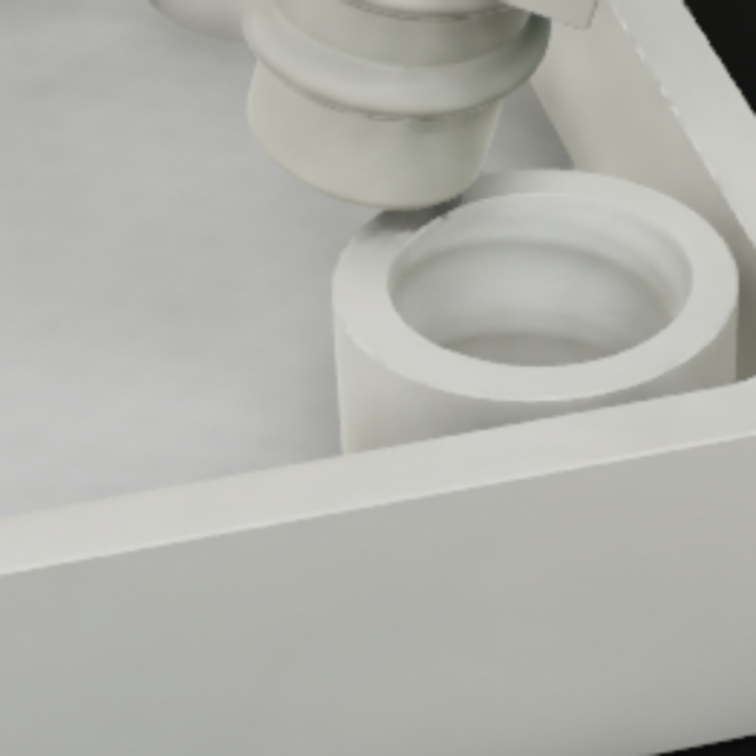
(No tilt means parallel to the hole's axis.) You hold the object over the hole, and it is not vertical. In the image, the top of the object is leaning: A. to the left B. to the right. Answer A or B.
B
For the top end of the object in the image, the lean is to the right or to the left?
right
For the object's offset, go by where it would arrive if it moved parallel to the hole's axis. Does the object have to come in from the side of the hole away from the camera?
Yes
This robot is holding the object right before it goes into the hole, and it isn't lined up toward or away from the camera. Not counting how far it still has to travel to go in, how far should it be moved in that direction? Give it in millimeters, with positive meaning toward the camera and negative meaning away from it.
+14.1 mm
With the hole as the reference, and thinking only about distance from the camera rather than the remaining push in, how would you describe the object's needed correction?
Closer to the camera
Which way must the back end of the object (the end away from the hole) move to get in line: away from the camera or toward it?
Away from the camera
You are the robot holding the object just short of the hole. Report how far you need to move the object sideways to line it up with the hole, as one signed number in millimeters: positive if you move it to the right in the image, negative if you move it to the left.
+14.0 mm
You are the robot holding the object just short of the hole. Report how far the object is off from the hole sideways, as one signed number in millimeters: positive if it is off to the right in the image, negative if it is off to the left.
-14.0 mm
